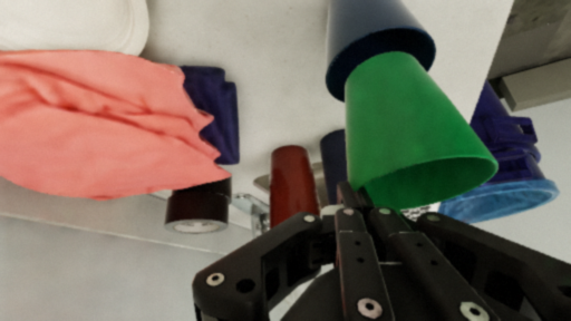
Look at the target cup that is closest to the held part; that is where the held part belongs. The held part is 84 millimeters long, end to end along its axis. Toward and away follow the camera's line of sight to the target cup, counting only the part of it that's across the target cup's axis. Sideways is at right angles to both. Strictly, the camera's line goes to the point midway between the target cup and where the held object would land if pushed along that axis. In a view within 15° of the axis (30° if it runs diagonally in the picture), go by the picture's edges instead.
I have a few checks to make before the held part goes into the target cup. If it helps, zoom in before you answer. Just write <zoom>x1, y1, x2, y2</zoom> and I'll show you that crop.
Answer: <zoom>190, 0, 490, 300</zoom>
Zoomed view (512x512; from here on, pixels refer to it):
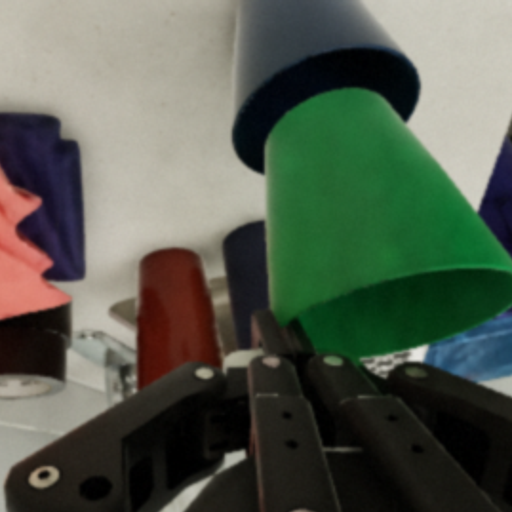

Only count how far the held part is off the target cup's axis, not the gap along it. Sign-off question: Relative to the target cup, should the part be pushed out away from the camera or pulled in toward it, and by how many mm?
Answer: Out away from the camera, 7.8 mm

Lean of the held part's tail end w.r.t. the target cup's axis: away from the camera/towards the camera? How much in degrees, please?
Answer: 0 degrees

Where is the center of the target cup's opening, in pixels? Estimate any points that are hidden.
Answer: [322, 123]

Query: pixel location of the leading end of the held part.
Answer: [325, 137]

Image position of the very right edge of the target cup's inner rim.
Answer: [416, 87]

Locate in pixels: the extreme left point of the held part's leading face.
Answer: [265, 161]

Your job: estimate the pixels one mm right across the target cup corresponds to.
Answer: 2.4

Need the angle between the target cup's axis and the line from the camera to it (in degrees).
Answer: 50 degrees

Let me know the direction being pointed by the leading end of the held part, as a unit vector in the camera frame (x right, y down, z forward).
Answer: [-0.10, -0.88, 0.47]

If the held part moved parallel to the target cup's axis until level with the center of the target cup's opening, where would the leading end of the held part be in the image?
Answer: [318, 112]
